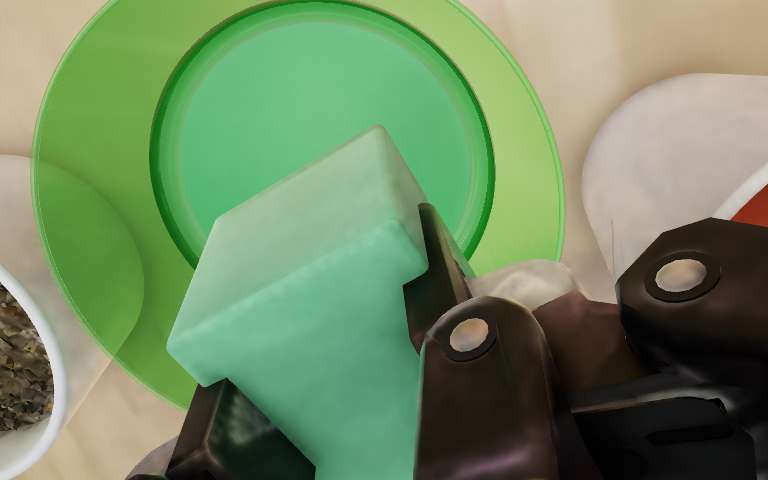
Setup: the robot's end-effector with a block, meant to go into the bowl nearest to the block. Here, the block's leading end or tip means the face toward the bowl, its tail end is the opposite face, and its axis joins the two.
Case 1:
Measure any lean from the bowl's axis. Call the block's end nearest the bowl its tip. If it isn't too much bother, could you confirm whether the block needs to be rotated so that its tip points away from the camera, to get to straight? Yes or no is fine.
Yes

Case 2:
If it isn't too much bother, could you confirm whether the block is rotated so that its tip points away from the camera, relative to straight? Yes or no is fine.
No

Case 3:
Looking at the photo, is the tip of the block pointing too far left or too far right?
It's pointing too far left.

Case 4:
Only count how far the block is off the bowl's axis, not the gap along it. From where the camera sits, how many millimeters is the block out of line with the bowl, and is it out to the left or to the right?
24.8 mm, to the right

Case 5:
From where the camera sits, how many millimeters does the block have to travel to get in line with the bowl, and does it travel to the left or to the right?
24.8 mm, to the left

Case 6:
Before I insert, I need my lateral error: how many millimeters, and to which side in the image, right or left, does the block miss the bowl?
24.8 mm, right

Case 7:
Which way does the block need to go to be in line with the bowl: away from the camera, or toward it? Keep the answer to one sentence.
It needs to go toward the camera.
